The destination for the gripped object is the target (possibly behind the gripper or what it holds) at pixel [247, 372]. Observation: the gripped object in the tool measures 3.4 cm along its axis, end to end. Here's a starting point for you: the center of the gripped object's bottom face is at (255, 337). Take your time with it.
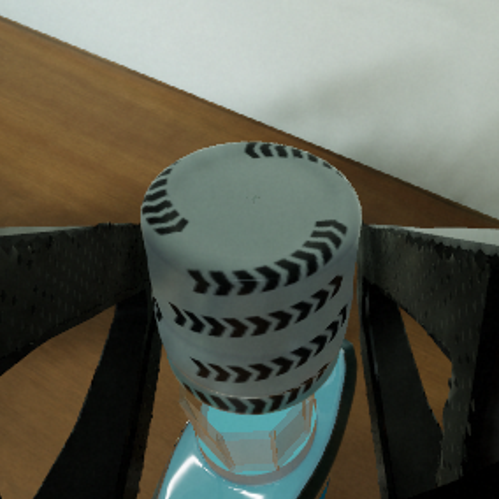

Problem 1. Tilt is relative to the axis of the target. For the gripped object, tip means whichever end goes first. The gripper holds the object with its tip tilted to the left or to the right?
The tip is tilted to the left.

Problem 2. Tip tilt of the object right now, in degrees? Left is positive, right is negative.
+5°

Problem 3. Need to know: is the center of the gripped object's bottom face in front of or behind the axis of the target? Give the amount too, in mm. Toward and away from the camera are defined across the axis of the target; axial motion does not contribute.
5 mm behind

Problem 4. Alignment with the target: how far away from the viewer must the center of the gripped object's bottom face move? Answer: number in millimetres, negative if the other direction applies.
-5

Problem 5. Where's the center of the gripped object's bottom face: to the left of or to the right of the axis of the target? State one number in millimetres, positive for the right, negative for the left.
3

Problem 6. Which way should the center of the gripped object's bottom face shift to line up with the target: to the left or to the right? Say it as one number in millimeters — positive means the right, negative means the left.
-3

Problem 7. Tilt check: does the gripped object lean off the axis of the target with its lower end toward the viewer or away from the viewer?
Toward

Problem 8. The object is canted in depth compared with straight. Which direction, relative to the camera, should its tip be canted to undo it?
Away from the camera

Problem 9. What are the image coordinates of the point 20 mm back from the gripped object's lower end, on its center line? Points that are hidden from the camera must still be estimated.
(253, 264)

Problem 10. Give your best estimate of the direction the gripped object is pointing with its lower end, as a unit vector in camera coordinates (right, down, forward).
[-0.07, 0.70, 0.71]

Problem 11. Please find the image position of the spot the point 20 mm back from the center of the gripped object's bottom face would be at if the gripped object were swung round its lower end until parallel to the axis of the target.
(246, 280)

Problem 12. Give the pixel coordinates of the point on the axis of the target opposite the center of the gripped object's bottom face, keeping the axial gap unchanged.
(245, 365)

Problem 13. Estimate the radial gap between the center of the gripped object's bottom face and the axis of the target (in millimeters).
6
